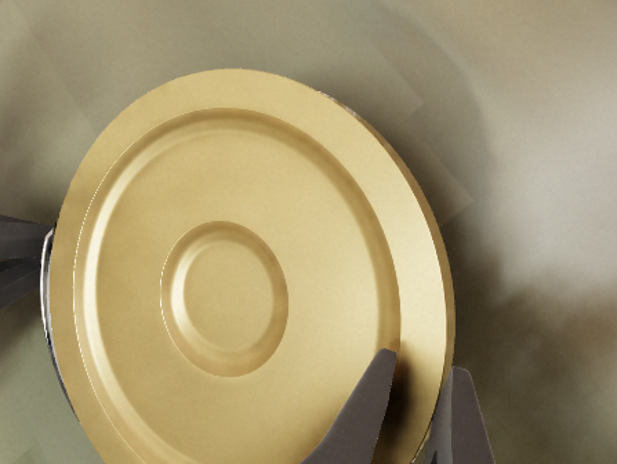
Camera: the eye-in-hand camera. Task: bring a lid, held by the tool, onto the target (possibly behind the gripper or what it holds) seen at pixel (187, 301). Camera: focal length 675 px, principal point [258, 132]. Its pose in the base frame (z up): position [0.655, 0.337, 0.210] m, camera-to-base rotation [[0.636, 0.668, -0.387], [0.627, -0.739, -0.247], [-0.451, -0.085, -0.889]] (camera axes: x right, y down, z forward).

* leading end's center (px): [233, 294]
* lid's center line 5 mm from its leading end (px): [222, 297]
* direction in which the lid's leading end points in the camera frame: [0.50, 0.07, 0.86]
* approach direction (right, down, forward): [0.45, 0.09, 0.89]
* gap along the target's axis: 8.3 mm
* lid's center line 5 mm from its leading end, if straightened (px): [223, 297]
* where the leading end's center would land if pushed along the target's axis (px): [248, 290]
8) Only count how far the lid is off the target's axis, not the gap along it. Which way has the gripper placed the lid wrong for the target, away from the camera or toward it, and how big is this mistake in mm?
Toward the camera, 19.3 mm.
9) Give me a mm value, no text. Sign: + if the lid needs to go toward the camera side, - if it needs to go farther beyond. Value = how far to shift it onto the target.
-19.3
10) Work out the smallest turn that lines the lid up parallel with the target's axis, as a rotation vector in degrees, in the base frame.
[-3, 2, 0]
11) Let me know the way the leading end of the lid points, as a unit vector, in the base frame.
[0.04, 0.05, -1.00]
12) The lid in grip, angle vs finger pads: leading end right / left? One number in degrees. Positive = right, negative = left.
17
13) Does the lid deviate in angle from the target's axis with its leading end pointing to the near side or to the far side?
near side
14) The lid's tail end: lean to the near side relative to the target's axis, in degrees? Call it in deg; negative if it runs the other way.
-4
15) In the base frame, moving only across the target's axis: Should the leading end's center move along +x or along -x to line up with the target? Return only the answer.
-x
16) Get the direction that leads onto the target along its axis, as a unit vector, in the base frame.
[0.00, 0.00, -1.00]
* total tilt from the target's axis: 4 degrees
